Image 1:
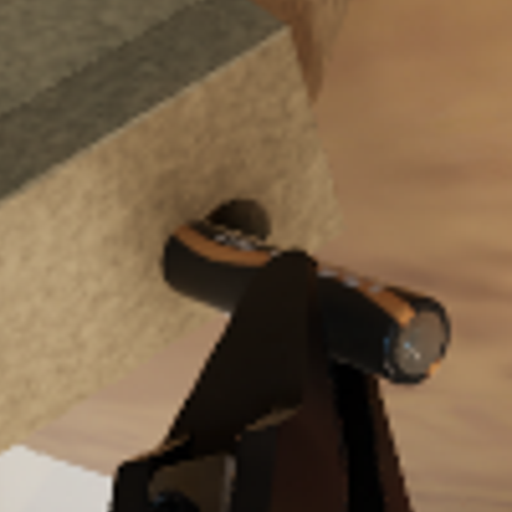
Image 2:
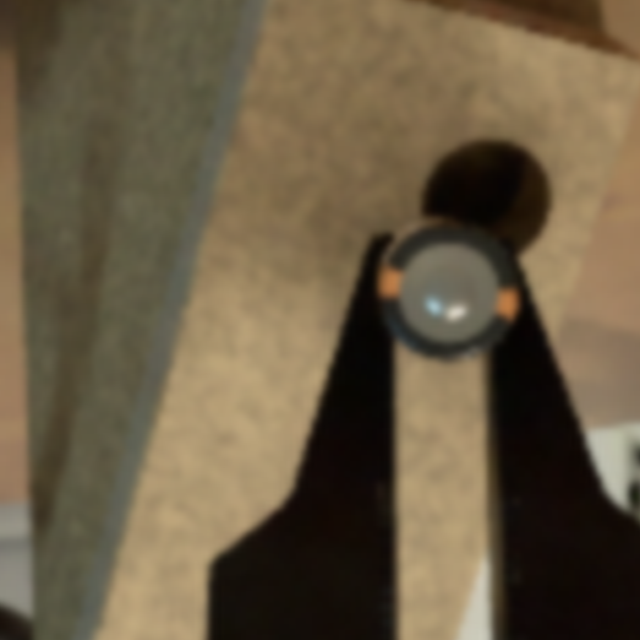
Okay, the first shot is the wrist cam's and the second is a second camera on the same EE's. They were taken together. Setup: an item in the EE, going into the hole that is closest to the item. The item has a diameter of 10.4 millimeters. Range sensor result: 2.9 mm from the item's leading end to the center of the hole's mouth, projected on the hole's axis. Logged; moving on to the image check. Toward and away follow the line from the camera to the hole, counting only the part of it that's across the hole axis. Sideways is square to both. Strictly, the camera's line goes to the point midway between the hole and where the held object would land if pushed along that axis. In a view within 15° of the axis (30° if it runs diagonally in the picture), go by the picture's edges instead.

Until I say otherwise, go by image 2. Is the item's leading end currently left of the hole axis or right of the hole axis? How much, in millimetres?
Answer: Left, 6 mm

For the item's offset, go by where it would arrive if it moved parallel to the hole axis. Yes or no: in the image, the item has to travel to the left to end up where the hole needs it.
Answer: No

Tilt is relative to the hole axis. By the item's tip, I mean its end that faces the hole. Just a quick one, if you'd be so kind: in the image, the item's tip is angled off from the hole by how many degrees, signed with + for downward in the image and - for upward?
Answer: +15°

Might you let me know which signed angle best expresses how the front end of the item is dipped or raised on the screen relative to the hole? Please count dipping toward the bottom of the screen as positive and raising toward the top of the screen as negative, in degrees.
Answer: +15°

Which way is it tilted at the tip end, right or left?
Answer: right

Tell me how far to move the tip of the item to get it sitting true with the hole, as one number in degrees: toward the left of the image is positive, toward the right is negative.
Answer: 9°

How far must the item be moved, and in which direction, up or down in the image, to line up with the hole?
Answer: 6 mm up

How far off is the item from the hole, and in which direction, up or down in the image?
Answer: 6 mm down

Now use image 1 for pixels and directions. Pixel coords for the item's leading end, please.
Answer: (189, 256)

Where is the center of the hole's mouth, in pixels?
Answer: (230, 239)

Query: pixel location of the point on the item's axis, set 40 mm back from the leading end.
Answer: (398, 335)

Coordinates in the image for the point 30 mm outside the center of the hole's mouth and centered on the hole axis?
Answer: (355, 358)

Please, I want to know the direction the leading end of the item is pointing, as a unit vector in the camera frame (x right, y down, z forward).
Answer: [-0.58, -0.14, 0.80]

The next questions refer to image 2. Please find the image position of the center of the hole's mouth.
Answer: (487, 203)

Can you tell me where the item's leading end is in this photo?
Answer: (430, 270)

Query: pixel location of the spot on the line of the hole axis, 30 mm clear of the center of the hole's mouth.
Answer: (564, 295)

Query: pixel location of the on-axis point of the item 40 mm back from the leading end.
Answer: (447, 290)

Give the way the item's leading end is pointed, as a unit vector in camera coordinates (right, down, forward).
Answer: [-0.01, -0.06, 1.00]

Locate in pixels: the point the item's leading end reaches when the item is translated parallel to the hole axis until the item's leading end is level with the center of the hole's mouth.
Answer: (424, 261)

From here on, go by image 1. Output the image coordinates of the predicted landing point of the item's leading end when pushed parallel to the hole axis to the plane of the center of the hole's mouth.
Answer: (178, 245)
